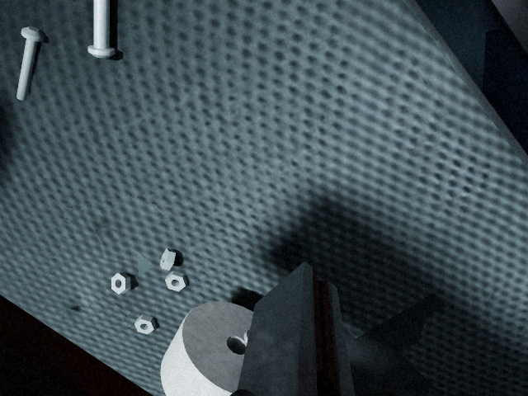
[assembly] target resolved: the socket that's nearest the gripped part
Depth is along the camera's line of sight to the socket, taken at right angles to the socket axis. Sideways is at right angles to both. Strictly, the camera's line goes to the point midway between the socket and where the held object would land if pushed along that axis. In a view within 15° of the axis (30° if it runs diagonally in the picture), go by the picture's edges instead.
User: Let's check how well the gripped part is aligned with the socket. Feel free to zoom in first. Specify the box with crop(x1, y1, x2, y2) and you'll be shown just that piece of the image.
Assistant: crop(200, 296, 300, 396)
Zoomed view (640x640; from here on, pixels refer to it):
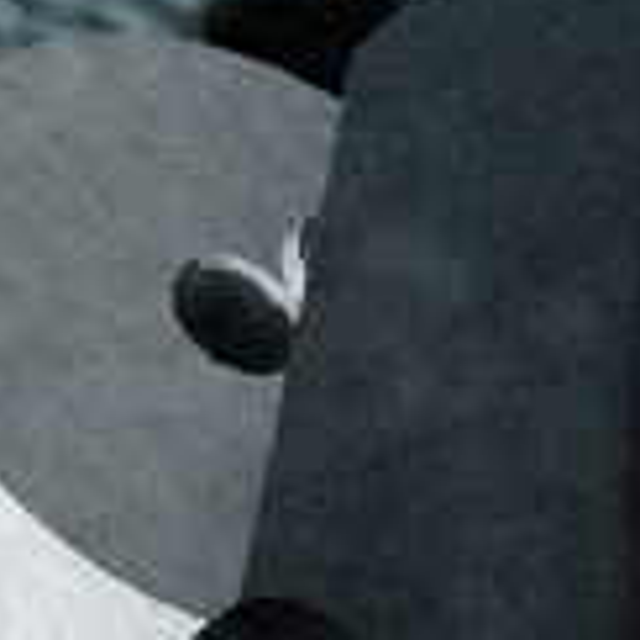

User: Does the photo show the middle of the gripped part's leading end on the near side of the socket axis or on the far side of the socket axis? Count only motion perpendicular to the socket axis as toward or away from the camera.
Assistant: far side

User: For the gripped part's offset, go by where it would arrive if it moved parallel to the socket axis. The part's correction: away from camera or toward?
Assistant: Toward the camera.

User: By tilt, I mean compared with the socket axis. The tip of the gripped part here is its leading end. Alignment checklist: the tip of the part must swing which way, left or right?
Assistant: right

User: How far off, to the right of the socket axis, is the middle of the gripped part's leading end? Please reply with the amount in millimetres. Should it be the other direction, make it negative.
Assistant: +2.7

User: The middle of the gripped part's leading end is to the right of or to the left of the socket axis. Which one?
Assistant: right
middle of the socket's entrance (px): (239, 313)
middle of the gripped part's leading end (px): (311, 294)
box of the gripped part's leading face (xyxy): [266, 240, 356, 349]
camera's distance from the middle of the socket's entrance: 17.3 cm
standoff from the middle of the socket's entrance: 1.3 mm
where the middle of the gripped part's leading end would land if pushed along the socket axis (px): (301, 310)
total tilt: 16°
